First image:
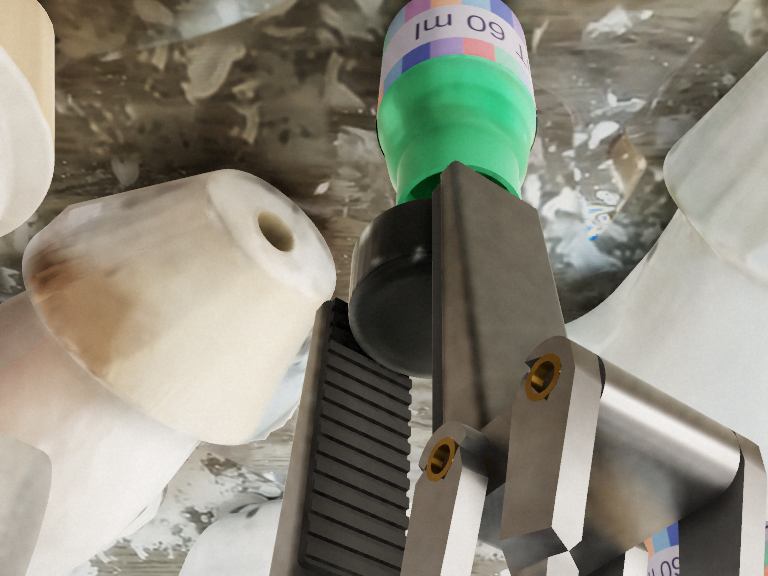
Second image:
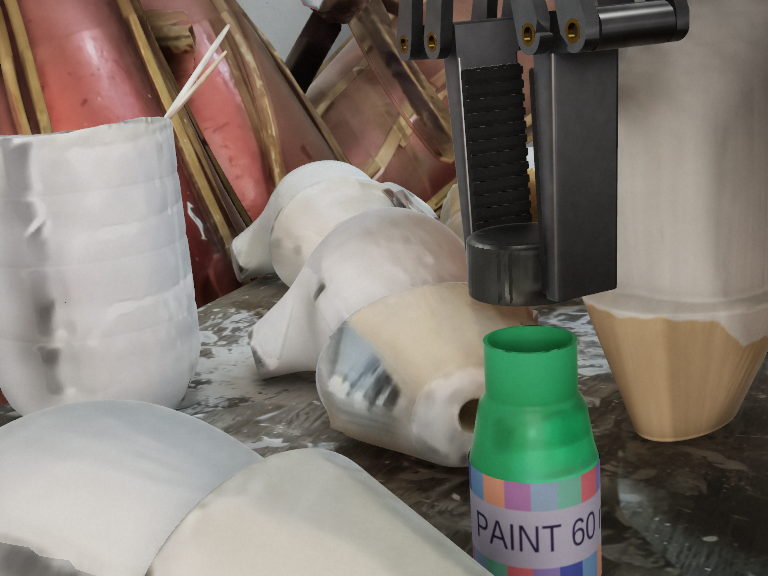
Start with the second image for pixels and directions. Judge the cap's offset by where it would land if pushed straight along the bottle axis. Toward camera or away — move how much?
5 mm toward the camera.
